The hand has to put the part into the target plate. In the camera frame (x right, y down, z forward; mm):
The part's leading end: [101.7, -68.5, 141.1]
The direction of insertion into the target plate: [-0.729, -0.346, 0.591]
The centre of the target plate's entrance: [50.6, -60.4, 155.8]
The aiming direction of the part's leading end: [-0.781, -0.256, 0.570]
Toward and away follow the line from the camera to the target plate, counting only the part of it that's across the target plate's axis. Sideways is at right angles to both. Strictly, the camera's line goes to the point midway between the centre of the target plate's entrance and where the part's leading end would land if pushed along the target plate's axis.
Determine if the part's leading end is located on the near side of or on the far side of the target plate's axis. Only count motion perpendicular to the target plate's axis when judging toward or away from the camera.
Far side
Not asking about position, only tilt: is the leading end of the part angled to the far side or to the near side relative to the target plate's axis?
Near side
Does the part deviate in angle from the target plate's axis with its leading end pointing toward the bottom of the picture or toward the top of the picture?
Down
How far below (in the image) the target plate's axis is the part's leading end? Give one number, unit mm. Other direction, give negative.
-18
